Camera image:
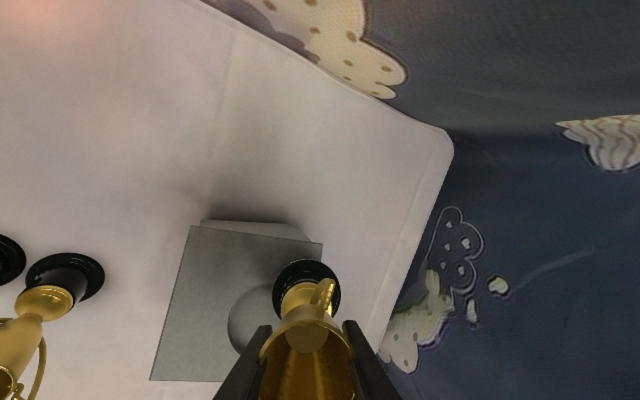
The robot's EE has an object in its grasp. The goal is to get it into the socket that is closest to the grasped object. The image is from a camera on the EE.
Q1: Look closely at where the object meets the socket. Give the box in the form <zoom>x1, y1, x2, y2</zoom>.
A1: <zoom>230, 90, 540, 400</zoom>
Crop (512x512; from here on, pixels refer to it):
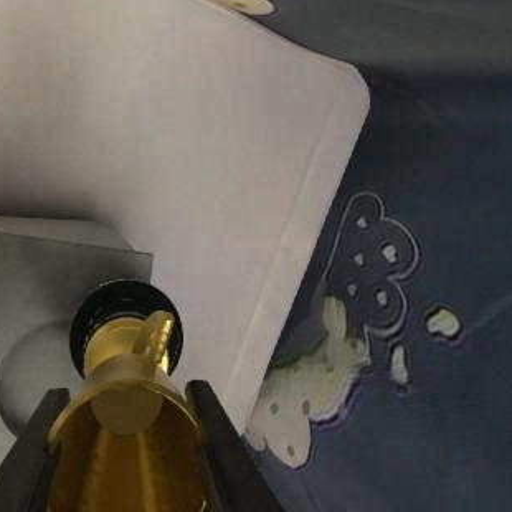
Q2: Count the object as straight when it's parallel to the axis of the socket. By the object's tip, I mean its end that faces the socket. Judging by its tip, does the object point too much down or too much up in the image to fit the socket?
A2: up
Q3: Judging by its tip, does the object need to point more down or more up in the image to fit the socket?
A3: down
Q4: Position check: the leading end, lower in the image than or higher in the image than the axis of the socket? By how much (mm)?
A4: Higher, 20.5 mm
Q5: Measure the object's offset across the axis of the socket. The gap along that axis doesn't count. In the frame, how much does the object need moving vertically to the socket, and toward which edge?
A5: 20.5 mm, toward the bottom edge
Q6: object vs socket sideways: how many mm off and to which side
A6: 27.0 mm, right
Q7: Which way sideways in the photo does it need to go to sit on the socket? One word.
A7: left
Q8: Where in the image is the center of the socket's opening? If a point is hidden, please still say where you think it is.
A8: (57, 381)
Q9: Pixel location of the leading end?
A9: (126, 337)
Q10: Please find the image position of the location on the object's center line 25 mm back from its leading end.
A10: (126, 355)
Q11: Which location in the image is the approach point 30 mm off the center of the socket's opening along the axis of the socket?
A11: (58, 401)
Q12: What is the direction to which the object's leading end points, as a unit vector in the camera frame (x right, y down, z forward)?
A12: [-0.06, 0.14, 0.99]
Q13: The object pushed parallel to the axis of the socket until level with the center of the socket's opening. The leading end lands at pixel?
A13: (118, 331)
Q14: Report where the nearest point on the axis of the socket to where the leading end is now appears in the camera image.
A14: (58, 395)
